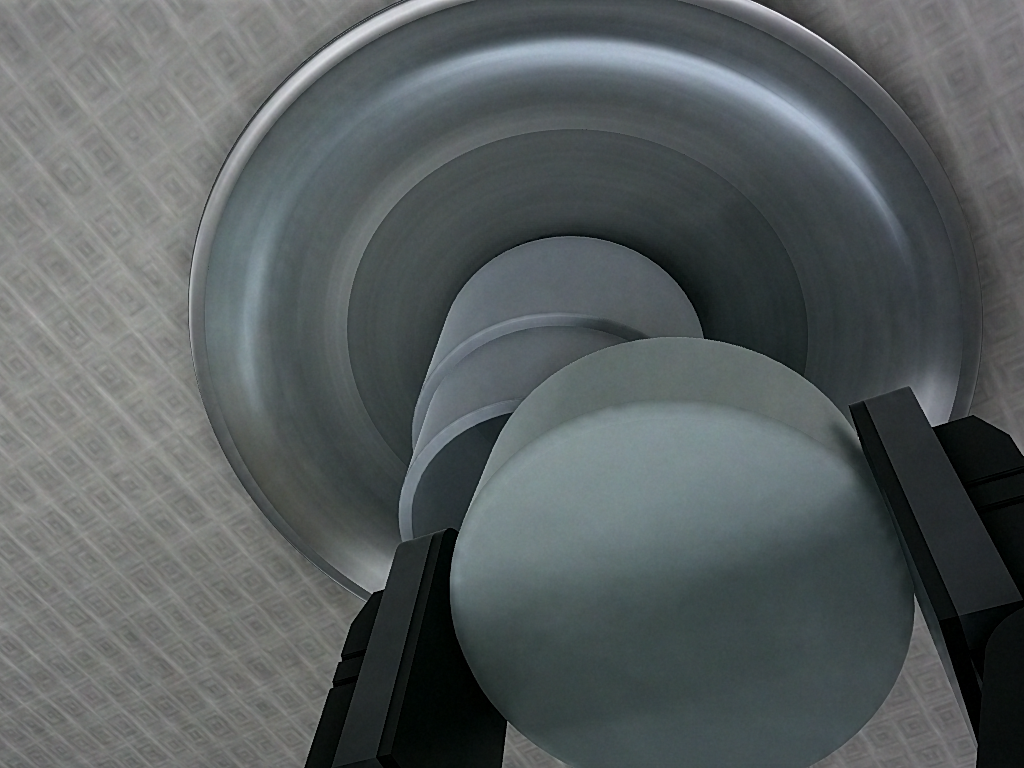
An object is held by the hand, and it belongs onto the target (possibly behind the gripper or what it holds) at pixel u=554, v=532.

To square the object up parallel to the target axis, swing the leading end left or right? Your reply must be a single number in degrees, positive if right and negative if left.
-3

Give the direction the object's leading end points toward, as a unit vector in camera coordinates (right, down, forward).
[0.15, -0.36, 0.92]

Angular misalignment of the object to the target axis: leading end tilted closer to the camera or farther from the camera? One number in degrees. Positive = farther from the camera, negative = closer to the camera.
+9

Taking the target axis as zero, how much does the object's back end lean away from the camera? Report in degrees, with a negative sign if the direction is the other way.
-9

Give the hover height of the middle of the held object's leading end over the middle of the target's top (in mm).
5.2 mm

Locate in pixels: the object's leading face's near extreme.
x=684, y=336

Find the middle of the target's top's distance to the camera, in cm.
14.2 cm

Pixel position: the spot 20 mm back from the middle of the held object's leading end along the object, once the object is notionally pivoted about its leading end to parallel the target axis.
x=680, y=629

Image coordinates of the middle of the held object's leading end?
x=673, y=521

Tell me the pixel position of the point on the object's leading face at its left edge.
x=481, y=509

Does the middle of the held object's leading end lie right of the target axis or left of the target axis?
Right

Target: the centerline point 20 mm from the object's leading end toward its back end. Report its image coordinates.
x=673, y=607

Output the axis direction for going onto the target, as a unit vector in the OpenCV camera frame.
[0.10, -0.50, 0.86]

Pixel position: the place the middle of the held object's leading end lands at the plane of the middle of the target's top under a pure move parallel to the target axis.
x=672, y=497

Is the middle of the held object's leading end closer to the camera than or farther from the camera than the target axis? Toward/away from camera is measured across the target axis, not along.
Closer

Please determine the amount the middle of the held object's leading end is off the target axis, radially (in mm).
17.6 mm
